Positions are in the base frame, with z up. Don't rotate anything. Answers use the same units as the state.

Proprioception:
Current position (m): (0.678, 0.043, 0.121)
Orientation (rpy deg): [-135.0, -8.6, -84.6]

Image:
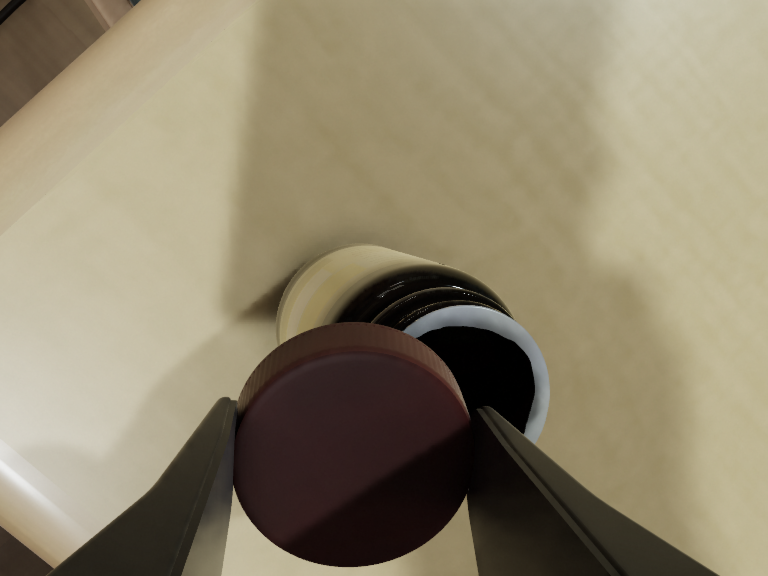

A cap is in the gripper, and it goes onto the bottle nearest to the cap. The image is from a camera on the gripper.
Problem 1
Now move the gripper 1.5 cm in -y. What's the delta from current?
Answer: (0.000, -0.015, 0.000)

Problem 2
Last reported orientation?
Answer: [-135.0, -8.6, -84.6]
